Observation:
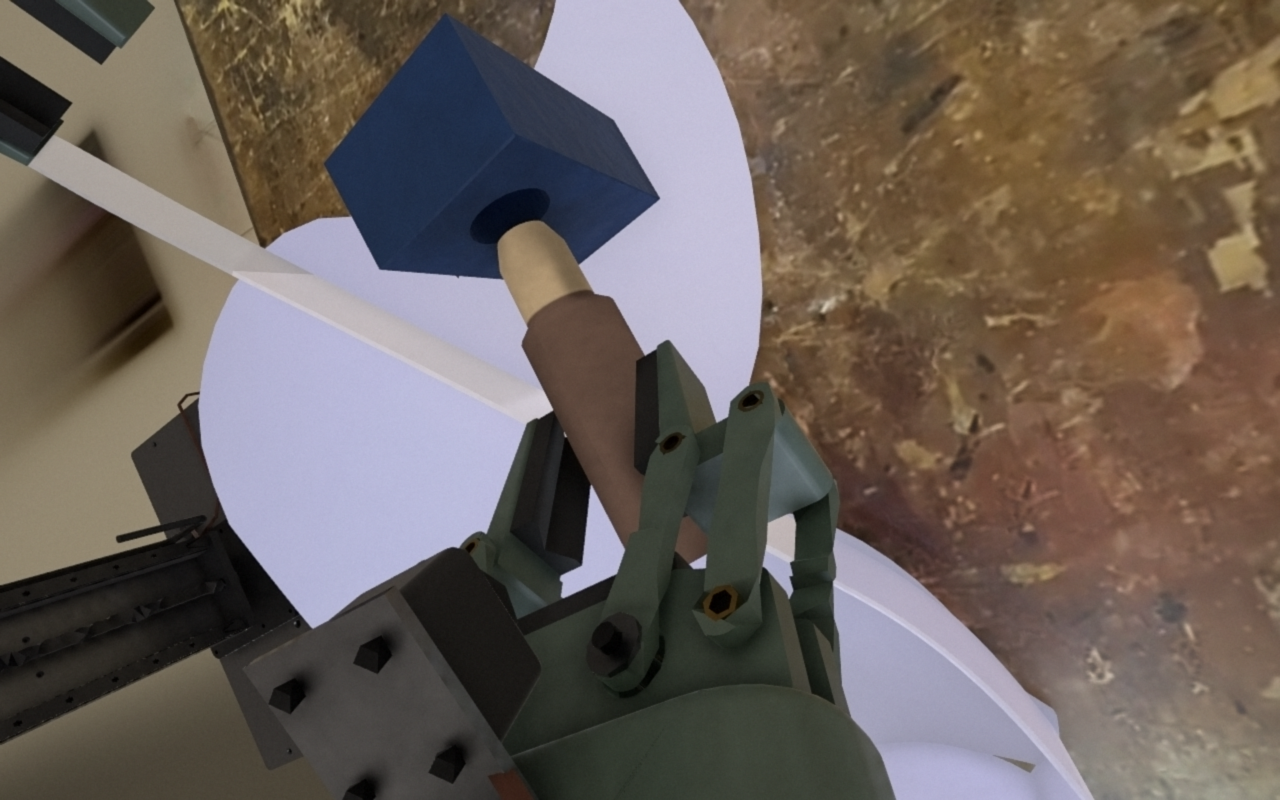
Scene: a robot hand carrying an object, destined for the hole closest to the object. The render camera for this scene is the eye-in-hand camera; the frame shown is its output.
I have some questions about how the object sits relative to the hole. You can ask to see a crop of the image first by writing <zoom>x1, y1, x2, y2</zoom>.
<zoom>330, 100, 780, 550</zoom>
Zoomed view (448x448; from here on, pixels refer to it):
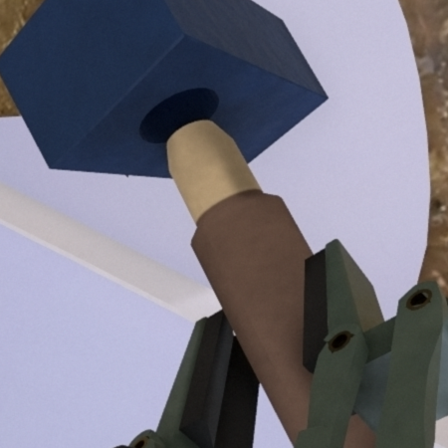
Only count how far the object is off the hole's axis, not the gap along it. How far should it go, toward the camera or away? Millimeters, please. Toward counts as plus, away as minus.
+9.2 mm
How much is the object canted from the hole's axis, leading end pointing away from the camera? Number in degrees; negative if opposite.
0.8
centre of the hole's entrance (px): (180, 116)
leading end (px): (190, 134)
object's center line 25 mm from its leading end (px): (223, 197)
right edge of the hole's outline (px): (218, 96)
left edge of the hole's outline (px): (141, 137)
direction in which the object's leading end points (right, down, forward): [-0.47, -0.87, 0.12]
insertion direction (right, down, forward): [-0.49, -0.87, 0.10]
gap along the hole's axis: 2.5 mm
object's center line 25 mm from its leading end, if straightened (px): (225, 196)
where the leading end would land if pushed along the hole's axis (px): (186, 128)
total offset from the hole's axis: 9.2 mm
